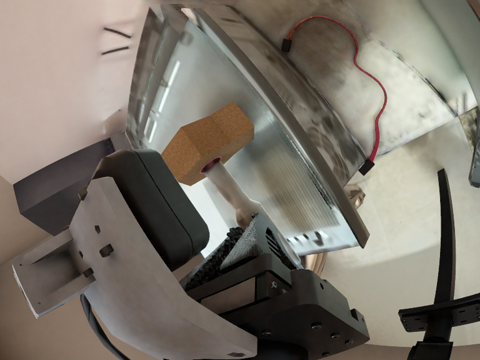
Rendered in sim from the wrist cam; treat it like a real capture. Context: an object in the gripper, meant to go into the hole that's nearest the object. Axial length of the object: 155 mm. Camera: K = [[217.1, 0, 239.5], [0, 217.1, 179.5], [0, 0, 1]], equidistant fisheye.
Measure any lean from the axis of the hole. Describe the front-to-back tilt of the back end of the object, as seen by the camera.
Leaning away from the camera
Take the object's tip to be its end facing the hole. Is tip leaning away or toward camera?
toward
